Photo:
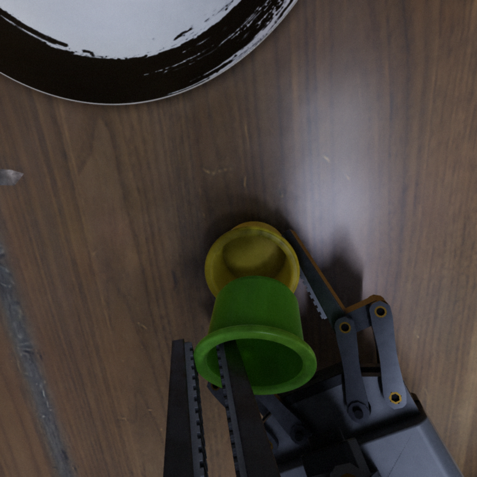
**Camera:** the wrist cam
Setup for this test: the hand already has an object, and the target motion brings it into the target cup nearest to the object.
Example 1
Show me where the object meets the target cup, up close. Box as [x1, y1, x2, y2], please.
[150, 110, 400, 360]
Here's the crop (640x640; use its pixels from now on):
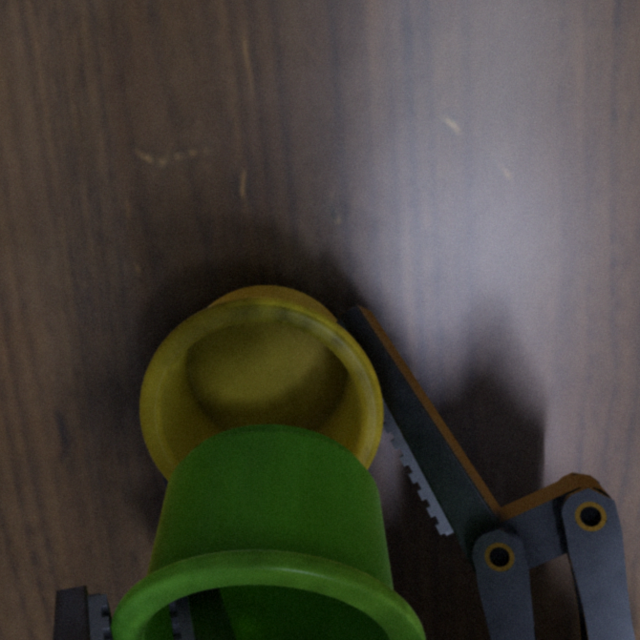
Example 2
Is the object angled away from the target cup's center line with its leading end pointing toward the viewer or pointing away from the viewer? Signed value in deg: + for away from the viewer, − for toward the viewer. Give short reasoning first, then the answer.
Leading end at [272, 488]
20 mm back along its center line: [269, 580]
If it were straight, that would be at [269, 547]
The difference has a component of 38.4 px away from the viewer
At about 5.07 px/mm, that's 38.4 / 5.07 = 7.6 mm
Its rear end leans asin(7.6 / 20) = 22° that way, so its leading end points toward the viewer
=> -22
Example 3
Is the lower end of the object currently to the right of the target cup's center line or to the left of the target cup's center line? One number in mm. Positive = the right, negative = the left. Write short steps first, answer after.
Leading end at [272, 488], target cup at [259, 418]
Gap along the axis ≈ 31.5 mm
Pushed straight in, it lands at [276, 419]
Its miss has a component of 17.5 px to the right
Scale that way ≈ 4.49 px/mm
Offset = 17.5 / 4.49 = 3.9 mm
=> 3.9
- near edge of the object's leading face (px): [279, 423]
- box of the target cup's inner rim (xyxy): [160, 323, 360, 506]
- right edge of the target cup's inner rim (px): [361, 427]
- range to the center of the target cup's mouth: 19.6 cm
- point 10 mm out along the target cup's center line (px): [257, 437]
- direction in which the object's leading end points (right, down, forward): [0.07, -0.65, 0.75]
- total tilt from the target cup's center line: 22 degrees
